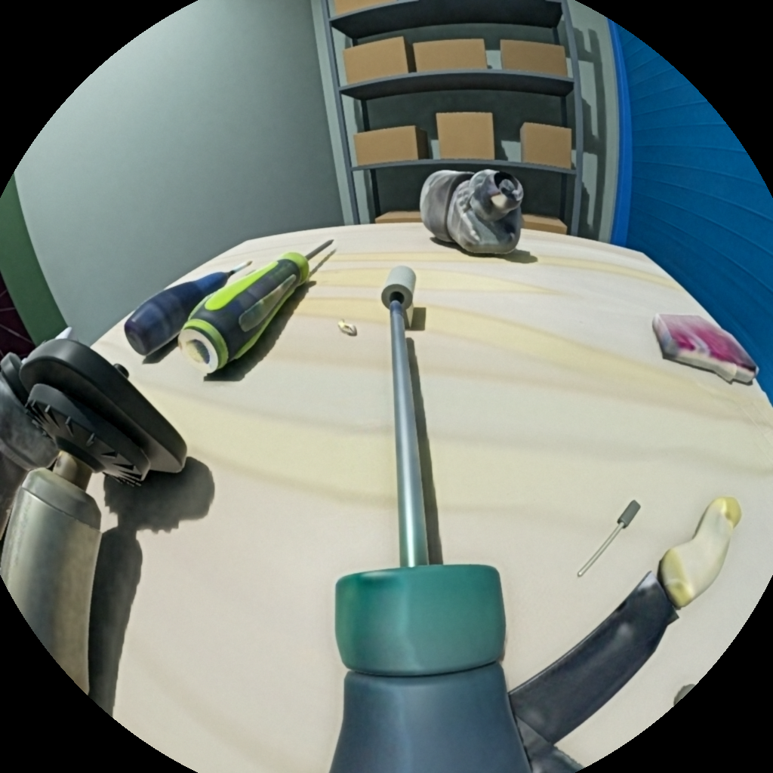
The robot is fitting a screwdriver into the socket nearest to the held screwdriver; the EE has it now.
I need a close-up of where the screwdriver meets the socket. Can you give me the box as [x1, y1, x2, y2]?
[340, 260, 440, 360]
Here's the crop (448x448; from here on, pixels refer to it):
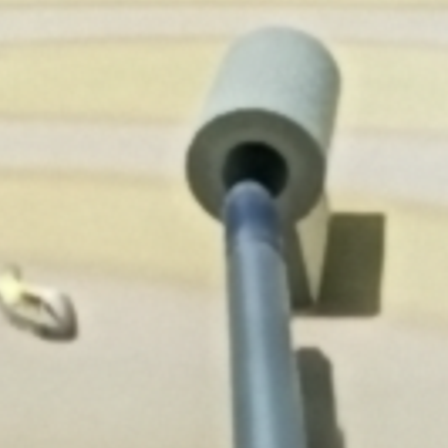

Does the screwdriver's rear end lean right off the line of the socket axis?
Yes

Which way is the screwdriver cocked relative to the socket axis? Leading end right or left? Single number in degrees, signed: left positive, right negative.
+9

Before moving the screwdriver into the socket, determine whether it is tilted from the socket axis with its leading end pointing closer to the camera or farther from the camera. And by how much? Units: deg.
Farther, 3°

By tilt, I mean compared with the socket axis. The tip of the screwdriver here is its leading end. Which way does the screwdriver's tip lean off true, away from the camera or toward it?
Away

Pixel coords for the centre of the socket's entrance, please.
(254, 172)

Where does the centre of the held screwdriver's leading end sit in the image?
(248, 196)

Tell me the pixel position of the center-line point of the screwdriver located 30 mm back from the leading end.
(261, 354)

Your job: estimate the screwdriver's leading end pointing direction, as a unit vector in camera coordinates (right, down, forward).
[-0.01, -0.67, 0.74]

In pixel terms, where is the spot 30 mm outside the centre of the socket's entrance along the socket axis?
(212, 320)

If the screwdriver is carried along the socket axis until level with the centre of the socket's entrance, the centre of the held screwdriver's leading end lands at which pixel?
(254, 172)

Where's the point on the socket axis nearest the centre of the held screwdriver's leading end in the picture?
(247, 196)

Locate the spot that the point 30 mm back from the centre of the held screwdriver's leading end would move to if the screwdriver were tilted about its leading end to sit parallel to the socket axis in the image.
(202, 357)
